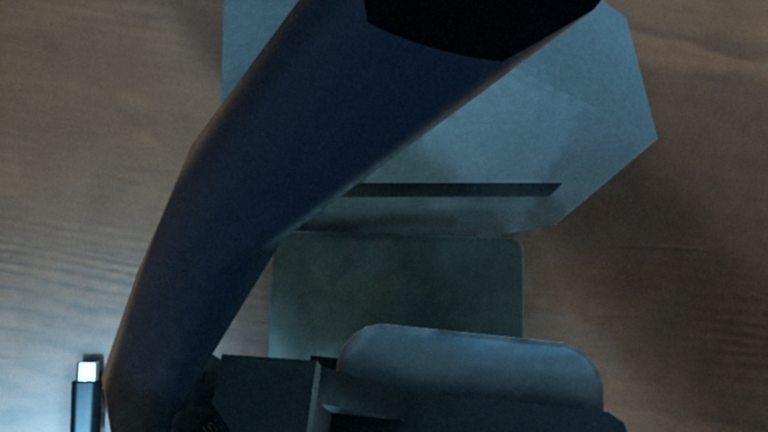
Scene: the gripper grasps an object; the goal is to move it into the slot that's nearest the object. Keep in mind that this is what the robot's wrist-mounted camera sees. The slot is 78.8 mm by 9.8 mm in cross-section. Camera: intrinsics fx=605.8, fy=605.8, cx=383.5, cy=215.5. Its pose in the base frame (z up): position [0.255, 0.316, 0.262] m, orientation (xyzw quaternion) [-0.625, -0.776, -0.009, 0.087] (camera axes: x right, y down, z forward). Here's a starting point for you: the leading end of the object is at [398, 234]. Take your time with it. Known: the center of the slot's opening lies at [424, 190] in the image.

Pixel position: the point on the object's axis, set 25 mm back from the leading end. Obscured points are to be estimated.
[396, 314]
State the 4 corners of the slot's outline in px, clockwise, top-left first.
[282, 183], [562, 183], [549, 196], [282, 197]
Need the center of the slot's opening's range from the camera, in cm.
17.1 cm
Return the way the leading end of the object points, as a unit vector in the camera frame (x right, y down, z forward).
[0.03, -0.99, 0.16]
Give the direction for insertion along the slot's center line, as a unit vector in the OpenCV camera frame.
[-0.07, -0.93, 0.35]
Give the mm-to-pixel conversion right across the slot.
3.6
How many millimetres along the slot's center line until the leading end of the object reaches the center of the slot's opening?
4.5 mm
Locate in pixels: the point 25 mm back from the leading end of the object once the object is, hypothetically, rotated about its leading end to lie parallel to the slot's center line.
[404, 313]
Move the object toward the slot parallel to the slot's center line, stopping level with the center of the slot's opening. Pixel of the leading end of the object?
[397, 221]
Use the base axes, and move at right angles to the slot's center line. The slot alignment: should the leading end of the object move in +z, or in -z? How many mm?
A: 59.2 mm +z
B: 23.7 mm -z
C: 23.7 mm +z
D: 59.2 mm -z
C
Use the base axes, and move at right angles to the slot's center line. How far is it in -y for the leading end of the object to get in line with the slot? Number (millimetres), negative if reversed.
-2.4
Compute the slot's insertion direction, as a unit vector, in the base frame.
[-0.94, -0.23, -0.27]
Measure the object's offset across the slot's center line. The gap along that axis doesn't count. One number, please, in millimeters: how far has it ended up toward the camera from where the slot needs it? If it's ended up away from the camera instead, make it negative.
-23.2 mm
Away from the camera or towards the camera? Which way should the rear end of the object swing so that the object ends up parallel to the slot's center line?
Towards
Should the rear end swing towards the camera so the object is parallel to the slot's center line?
Yes
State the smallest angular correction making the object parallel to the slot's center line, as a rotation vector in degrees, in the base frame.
[2, -12, 4]
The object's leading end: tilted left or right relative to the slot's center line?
Right
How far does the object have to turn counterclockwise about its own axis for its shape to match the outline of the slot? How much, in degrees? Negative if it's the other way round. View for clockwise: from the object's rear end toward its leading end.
-10
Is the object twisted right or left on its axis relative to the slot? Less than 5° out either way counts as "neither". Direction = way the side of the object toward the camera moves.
Left
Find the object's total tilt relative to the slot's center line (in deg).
13°
